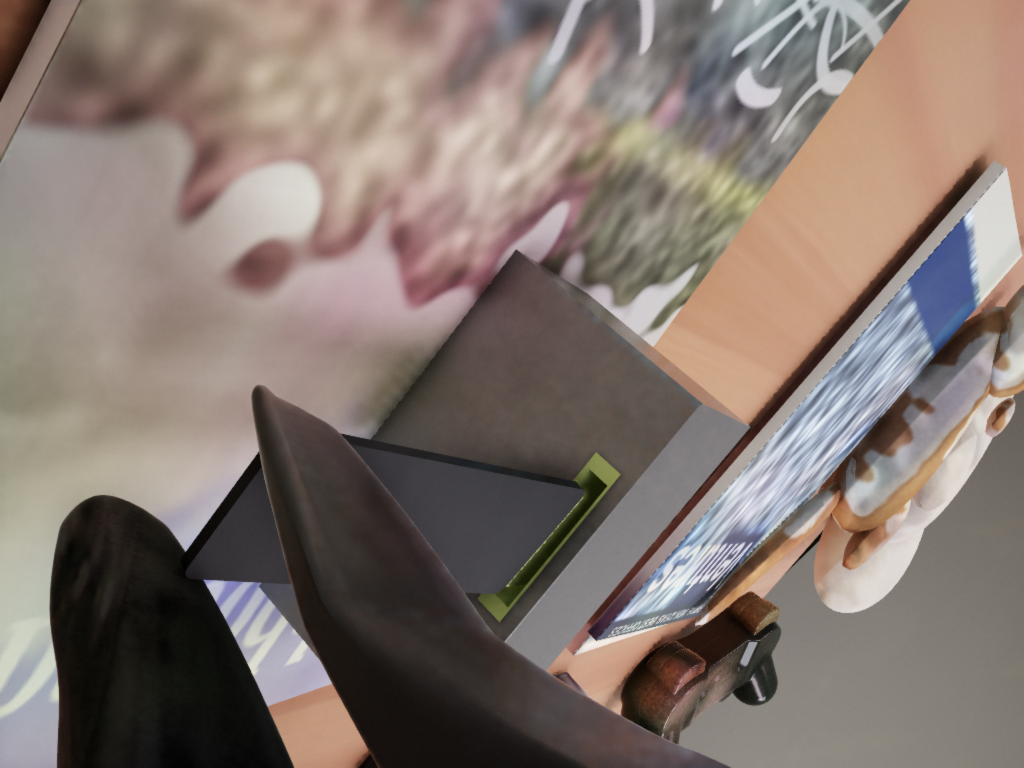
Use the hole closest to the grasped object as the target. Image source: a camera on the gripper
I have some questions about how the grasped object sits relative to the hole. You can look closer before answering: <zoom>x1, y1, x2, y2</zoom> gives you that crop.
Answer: <zoom>70, 218, 620, 768</zoom>
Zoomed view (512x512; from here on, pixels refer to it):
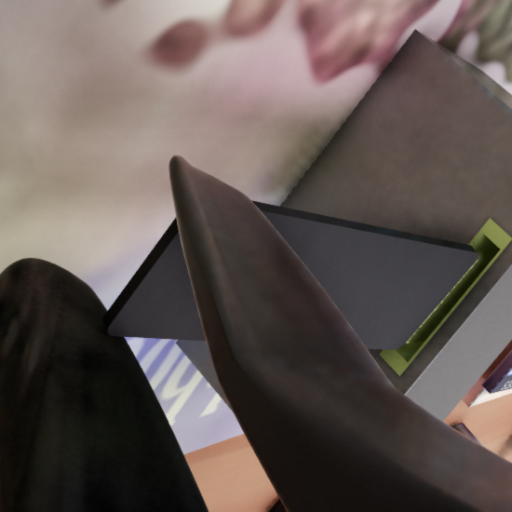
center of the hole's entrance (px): [444, 297]
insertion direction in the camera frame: [0.42, 0.14, 0.90]
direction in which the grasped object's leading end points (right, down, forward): [0.61, 0.19, 0.77]
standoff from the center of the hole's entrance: 3 mm
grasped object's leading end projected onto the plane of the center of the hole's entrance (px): [443, 299]
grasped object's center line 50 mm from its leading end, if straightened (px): [301, 298]
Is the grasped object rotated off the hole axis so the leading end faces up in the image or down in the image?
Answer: down
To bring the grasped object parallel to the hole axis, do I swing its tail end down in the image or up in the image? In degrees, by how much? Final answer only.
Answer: down, 4°
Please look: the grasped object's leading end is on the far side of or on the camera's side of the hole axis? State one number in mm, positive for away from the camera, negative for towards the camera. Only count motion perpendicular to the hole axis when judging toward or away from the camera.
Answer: 0
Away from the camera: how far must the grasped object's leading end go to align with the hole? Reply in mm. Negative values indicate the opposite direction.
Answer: 0
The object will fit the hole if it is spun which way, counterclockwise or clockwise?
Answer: counterclockwise
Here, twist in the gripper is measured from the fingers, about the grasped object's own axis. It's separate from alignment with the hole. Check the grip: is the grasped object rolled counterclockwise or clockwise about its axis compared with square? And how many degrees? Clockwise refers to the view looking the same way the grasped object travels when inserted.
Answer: counterclockwise, 1°
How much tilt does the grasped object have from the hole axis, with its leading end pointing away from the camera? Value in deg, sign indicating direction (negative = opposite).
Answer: -13
